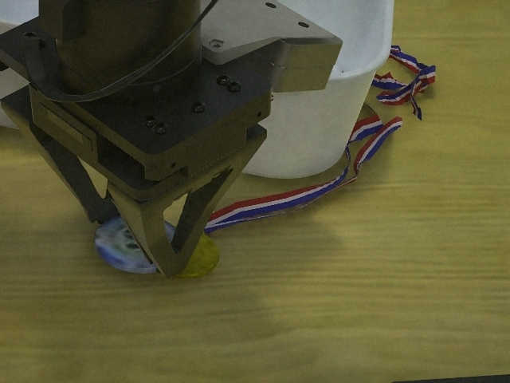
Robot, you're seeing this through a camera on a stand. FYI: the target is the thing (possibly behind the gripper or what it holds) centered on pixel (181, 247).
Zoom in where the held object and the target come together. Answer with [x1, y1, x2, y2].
[10, 60, 320, 370]
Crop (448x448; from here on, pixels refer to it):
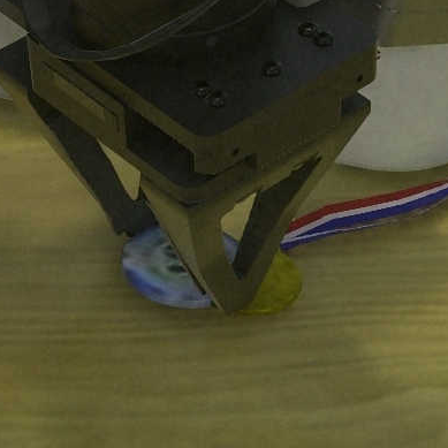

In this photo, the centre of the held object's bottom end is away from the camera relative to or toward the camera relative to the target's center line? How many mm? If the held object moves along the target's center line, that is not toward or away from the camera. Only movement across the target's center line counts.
toward, 4.8 mm

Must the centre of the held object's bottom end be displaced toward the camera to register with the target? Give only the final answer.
no

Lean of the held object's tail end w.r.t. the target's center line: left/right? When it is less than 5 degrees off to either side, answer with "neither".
neither
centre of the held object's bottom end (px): (186, 268)
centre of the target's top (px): (246, 271)
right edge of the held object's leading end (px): (250, 276)
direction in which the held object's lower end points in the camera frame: [-0.13, 0.81, 0.57]
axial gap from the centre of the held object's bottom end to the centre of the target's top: 1.4 mm
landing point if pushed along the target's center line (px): (185, 271)
